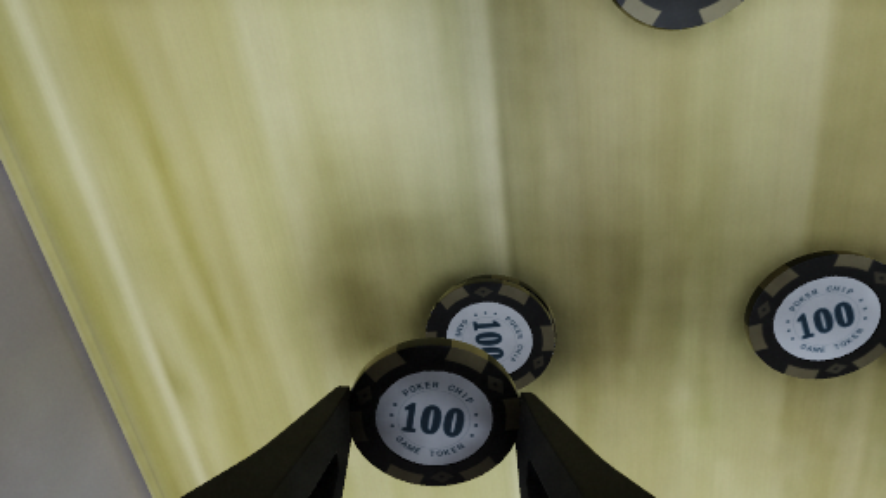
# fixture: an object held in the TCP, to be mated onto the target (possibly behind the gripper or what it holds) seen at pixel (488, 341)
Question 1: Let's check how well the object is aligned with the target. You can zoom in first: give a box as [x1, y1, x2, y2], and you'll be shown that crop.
[220, 148, 570, 498]
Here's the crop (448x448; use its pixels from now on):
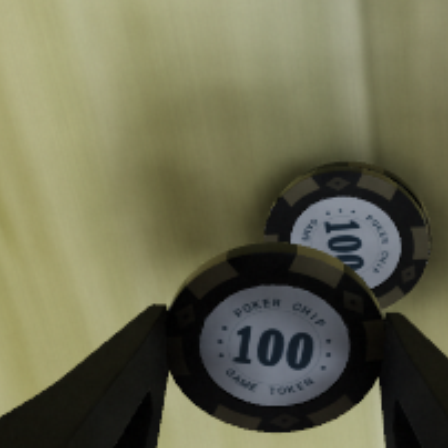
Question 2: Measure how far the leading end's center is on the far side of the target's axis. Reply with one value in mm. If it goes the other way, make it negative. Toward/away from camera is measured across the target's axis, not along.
-2
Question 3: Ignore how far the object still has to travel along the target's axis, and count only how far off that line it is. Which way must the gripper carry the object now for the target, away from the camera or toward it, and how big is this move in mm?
Away from the camera, 2 mm.
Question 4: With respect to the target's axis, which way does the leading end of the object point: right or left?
left
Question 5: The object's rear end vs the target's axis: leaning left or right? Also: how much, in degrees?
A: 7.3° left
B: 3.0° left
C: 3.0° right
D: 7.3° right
D
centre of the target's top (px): (344, 246)
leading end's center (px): (275, 336)
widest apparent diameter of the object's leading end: 218 px
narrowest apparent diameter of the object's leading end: 177 px
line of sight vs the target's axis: 31.4°
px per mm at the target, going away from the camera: 3.6
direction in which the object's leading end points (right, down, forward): [0.01, -0.35, 0.94]
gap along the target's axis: 39 mm
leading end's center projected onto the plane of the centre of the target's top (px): (299, 230)
